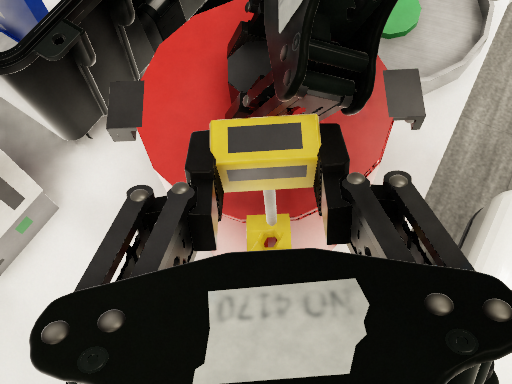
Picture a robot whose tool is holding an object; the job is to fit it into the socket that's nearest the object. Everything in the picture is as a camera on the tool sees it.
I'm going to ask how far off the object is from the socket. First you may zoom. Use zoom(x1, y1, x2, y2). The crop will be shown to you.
zoom(220, 170, 320, 270)
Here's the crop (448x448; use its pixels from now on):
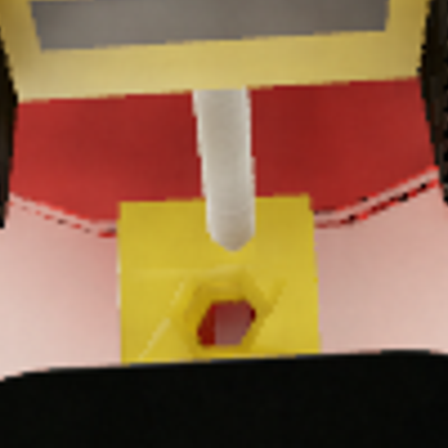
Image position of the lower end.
[233, 244]
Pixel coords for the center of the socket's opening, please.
[218, 310]
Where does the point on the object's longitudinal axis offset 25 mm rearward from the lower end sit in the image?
[224, 142]
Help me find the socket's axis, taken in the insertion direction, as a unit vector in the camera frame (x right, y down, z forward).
[0.05, 0.38, 0.92]
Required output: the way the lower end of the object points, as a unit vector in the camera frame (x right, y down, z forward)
[0.05, 0.37, 0.93]
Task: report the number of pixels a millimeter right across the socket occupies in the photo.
11.1
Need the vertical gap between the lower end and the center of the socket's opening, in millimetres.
8.5
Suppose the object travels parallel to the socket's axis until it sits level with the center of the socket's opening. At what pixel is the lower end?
[235, 275]
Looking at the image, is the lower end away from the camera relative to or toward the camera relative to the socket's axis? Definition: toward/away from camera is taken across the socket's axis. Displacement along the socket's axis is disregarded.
Away
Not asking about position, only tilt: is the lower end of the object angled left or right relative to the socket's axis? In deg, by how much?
0°
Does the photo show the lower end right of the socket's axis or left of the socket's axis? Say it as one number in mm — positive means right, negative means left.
1.8
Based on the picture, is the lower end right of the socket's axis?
Yes
